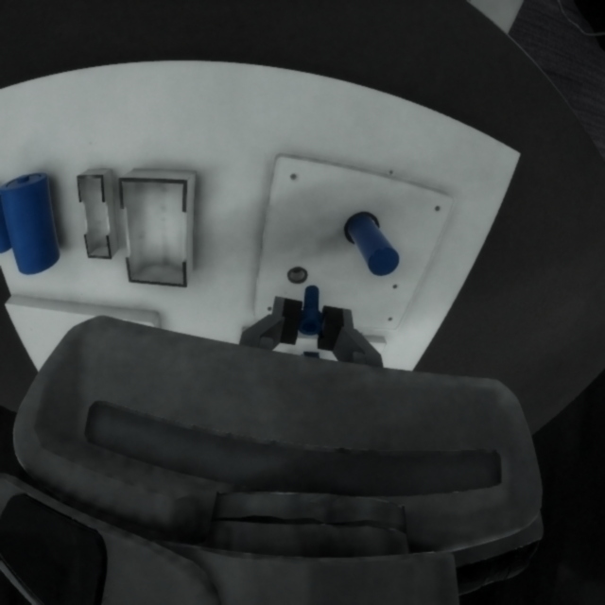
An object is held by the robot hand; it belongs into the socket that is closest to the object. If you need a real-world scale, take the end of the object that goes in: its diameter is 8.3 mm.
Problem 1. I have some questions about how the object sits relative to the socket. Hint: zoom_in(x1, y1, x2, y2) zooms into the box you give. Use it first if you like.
zoom_in(260, 220, 360, 320)
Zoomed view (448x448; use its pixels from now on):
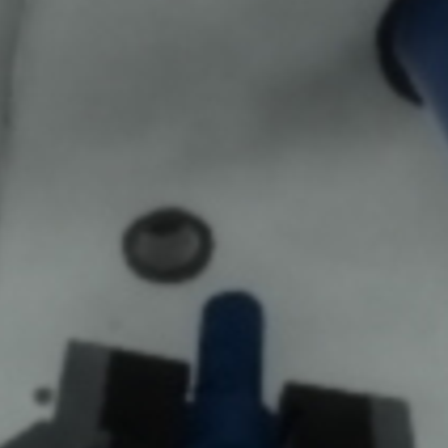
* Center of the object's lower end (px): [233, 315]
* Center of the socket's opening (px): [168, 247]
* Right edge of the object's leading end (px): [265, 312]
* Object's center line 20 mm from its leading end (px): [226, 426]
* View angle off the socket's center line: 33.3°
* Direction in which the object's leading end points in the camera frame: [0.06, -0.69, 0.72]
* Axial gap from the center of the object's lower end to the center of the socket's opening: 19 mm
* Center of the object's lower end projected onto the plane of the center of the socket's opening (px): [216, 235]
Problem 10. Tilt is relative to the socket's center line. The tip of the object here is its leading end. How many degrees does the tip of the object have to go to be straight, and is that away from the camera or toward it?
4.0°, away from the camera
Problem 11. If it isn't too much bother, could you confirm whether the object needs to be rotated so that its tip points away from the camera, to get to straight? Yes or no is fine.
Yes
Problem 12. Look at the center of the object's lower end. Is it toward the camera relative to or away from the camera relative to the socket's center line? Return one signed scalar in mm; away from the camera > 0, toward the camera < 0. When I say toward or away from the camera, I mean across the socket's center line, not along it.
0
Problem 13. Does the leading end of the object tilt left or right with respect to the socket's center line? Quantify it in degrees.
Right, 9.8°
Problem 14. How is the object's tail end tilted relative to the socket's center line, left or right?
Left
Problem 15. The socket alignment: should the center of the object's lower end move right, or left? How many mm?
Left, 7 mm
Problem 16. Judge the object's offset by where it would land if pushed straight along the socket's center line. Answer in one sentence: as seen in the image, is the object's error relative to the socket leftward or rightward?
Its error is rightward.
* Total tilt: 10.5°
